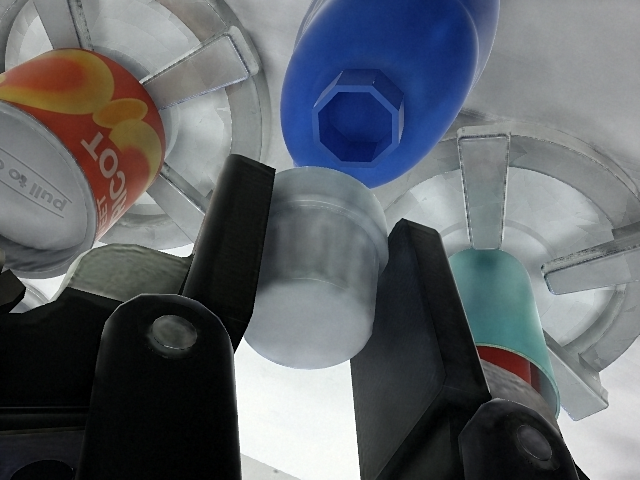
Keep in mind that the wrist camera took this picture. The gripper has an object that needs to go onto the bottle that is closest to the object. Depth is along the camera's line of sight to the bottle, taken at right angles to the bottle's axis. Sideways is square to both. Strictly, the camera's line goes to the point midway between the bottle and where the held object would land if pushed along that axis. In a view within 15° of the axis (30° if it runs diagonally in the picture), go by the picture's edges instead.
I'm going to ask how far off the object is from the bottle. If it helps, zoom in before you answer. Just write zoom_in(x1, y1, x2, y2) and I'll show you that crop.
zoom_in(150, 40, 490, 380)
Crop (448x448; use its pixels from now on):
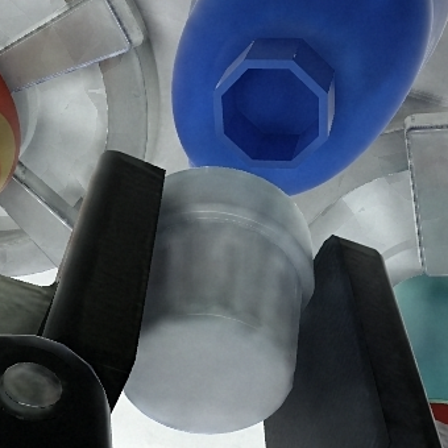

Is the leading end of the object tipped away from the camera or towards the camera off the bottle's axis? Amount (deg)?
Towards, 3 degrees

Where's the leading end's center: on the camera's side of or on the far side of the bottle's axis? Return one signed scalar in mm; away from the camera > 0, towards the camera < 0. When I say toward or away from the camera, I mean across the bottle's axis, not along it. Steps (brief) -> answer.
Leading end at [214, 247], bottle at [269, 115]
Gap along the axis ≈ 35.7 mm
Pushed straight on, it lands at [262, 138]
Its miss has a component of 23.8 px away from the camera
Scale that way ≈ 5.77 px/mm
Offset = 23.8 / 5.77 = 4.1 mm
Answer: 4.1

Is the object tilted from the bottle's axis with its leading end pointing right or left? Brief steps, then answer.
Leading end at [214, 247]
20 mm back along its center line: [206, 356]
If it were straight, that would be at [174, 338]
The difference has a component of 36.7 px right
At about 9.18 px/mm, that's 36.7 / 9.18 = 4.0 mm
Its back end leans asin(4.0 / 20) = 12° that way, so its leading end points left
Answer: Left

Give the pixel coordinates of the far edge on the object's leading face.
[183, 314]

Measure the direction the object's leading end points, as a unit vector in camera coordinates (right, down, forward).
[0.04, -0.61, 0.79]

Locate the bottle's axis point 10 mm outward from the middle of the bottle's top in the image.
[258, 140]
